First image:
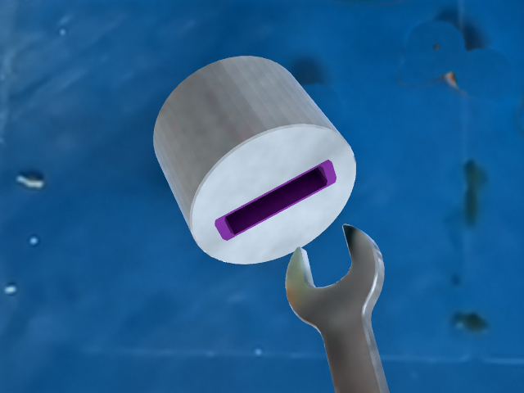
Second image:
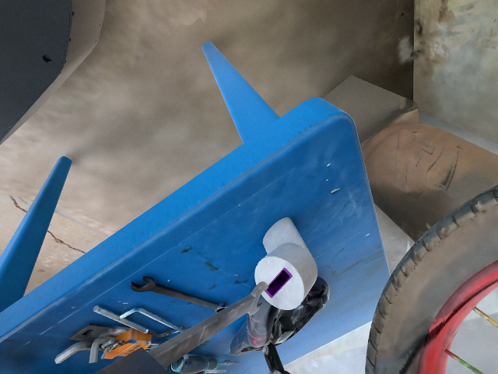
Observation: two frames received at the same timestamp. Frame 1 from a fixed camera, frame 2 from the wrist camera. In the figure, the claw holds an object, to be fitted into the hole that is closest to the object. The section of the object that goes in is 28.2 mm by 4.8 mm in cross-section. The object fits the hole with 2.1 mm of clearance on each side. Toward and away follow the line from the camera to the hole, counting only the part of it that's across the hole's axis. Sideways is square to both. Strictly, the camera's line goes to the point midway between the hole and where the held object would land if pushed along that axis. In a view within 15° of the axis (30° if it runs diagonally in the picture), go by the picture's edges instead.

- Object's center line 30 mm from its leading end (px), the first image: (348, 339)

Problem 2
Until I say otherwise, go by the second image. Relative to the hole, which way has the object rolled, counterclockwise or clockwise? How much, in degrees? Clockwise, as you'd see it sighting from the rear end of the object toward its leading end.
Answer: Counterclockwise, 21°

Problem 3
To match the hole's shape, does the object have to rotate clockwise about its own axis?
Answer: Yes

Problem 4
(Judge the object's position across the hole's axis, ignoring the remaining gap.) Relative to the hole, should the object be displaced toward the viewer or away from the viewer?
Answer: Toward the viewer

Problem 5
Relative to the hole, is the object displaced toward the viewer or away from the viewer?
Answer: Away from the viewer
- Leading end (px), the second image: (263, 294)

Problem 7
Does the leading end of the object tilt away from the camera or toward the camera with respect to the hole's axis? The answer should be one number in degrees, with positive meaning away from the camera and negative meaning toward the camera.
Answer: +16
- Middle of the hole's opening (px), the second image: (277, 283)
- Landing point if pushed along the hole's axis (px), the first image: (296, 196)
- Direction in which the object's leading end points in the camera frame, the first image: [-0.15, -0.81, 0.57]
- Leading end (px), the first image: (323, 237)
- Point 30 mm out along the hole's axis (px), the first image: (323, 274)
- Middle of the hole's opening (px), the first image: (276, 200)
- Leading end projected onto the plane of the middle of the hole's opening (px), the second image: (272, 284)
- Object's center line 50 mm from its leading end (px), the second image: (233, 312)

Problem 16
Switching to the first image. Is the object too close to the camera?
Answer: No.

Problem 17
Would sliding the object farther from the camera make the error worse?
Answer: Yes

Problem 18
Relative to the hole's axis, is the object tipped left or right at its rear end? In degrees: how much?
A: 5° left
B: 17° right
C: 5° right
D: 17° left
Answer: D

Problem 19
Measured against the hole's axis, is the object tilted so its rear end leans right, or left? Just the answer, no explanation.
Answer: Left
